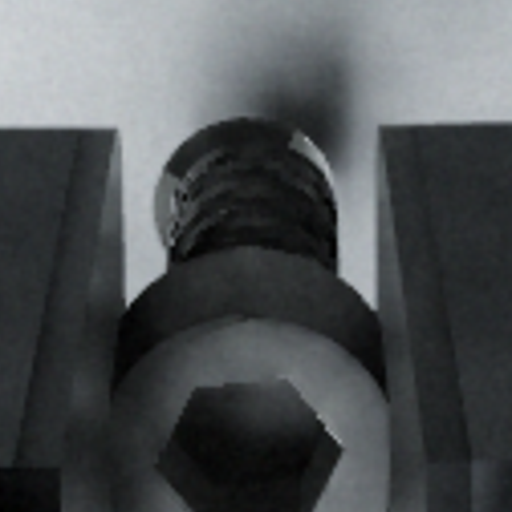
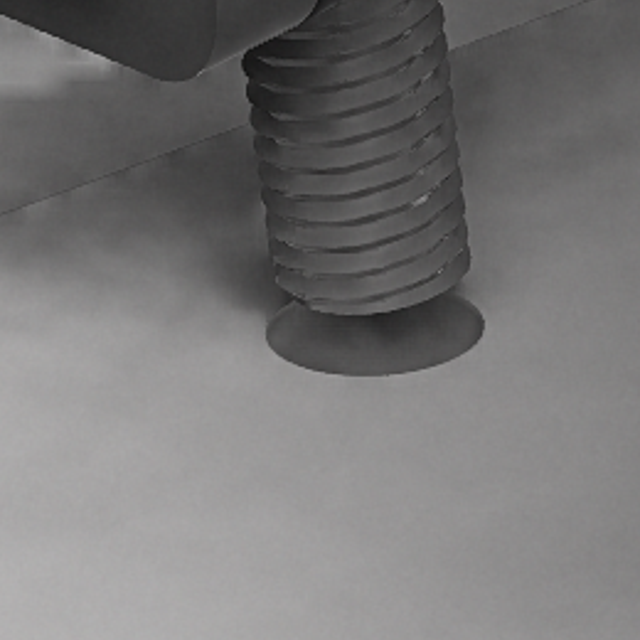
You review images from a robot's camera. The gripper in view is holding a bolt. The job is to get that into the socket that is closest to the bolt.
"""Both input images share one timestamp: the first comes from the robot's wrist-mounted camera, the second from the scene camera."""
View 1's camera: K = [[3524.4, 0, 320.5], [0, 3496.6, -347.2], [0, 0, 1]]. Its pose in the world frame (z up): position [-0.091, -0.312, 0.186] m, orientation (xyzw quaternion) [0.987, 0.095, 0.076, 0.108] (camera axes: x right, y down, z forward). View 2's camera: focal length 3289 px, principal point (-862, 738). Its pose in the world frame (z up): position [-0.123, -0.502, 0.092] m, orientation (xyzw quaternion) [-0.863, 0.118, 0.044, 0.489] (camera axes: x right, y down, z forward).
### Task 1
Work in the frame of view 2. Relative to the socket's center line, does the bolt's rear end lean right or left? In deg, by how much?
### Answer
6.2° left
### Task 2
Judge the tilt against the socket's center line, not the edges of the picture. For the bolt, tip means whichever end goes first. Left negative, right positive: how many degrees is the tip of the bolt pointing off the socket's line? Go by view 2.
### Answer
6.2°
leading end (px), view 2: (371, 270)
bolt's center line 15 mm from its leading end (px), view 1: (250, 333)
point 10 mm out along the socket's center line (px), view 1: (267, 282)
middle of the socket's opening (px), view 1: (244, 203)
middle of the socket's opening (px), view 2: (373, 325)
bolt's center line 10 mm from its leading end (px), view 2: (344, 67)
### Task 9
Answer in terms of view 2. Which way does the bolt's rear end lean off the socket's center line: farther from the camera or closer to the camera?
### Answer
closer
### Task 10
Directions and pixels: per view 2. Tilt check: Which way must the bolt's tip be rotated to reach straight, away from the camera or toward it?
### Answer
The tip must be rotated 3.2° toward the camera.
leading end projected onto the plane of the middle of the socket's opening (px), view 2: (371, 321)
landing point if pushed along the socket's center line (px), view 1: (248, 195)
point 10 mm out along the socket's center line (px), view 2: (374, 118)
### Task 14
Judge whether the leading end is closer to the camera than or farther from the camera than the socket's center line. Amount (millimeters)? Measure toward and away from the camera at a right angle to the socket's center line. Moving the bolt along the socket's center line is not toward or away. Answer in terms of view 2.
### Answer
0.4 mm farther
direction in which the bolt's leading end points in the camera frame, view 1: [-0.01, -0.21, 0.98]
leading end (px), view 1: (254, 214)
